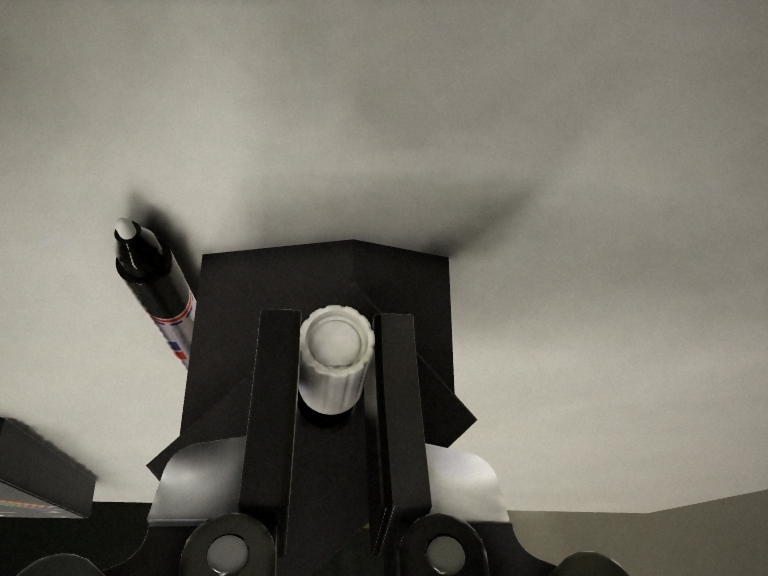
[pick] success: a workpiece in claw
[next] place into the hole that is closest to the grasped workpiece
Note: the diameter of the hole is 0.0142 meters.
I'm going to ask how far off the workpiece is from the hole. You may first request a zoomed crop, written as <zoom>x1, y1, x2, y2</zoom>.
<zoom>210, 250, 410, 450</zoom>
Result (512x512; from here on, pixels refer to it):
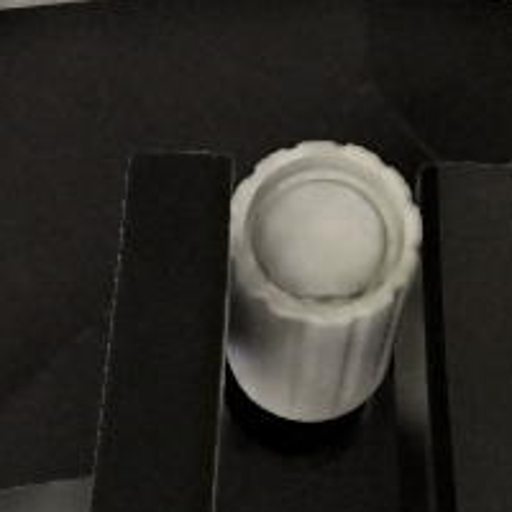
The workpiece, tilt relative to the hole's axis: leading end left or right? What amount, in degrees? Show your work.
Leading end at [309, 340]
20 mm back along its center line: [320, 264]
If it were straight, that would be at [306, 346]
The difference has a component of 13.0 px right
At about 14.47 px/mm, that's 13.0 / 14.47 = 0.9 mm
Its tail end leans asin(0.9 / 20) = 3° that way, so its leading end points left
So: 3 degrees left
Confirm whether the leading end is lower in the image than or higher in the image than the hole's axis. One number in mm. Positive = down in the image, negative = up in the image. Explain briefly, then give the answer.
Leading end at [309, 340], hole at [292, 389]
Gap along the axis ≈ 12.0 mm
Pushed straight in, it lands at [311, 336]
Its miss has a component of 52.9 px up in the image
Scale that way ≈ 11.6 px/mm
Offset = 52.9 / 11.6 = 4.6 mm
So: -4.6
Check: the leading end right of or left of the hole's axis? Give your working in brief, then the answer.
Leading end at [309, 340], hole at [292, 389]
Gap along the axis ≈ 12.0 mm
Pushed straight in, it lands at [311, 336]
Its miss has a component of 18.2 px right
Scale that way ≈ 11.51 px/mm
Offset = 18.2 / 11.51 = 1.6 mm
So: Right
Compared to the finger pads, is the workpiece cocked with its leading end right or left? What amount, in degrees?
1 degree right
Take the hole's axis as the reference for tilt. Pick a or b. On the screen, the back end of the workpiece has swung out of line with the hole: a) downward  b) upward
b
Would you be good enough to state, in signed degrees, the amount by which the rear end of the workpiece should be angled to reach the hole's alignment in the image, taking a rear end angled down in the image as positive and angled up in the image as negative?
+16°
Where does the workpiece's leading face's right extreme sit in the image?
[392, 340]
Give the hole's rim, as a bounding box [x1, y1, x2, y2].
[210, 308, 373, 472]
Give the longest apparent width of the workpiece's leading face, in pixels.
167
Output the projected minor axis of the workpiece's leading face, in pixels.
161
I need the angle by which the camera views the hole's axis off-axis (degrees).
3
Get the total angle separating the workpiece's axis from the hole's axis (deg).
17
